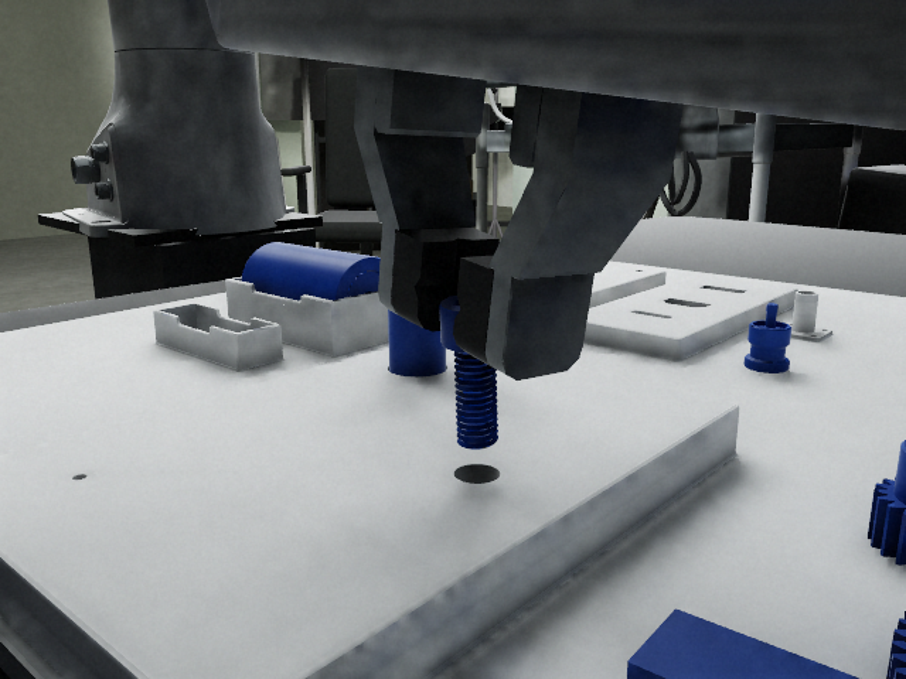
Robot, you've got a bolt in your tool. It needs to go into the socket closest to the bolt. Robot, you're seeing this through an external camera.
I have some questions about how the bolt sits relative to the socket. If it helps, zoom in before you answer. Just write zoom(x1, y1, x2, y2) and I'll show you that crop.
zoom(370, 300, 560, 490)
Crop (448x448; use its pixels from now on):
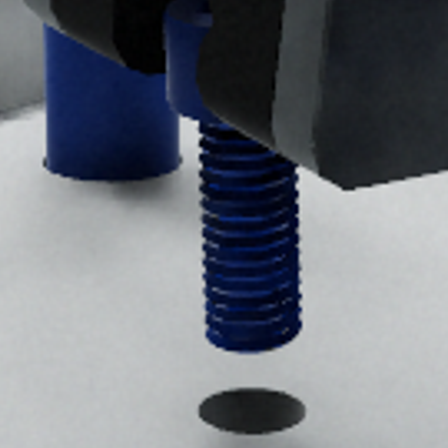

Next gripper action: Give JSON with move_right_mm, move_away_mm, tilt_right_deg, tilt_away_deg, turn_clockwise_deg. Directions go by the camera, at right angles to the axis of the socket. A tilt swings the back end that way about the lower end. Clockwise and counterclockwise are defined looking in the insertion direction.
{"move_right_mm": -0.1, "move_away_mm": 0.6, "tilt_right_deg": 2, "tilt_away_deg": 3, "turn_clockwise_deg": 0}
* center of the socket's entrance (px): (252, 409)
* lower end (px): (253, 334)
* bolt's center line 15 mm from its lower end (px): (248, 164)
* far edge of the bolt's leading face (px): (253, 313)
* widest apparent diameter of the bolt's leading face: 97 px
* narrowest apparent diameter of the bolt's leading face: 42 px
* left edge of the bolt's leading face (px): (204, 335)
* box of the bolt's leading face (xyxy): [205, 313, 301, 355]
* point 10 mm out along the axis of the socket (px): (252, 297)
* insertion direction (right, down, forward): [0.00, 0.97, 0.26]
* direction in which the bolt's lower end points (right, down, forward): [0.04, 0.95, 0.31]
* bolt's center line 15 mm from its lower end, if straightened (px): (254, 160)
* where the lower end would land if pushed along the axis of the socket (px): (253, 412)
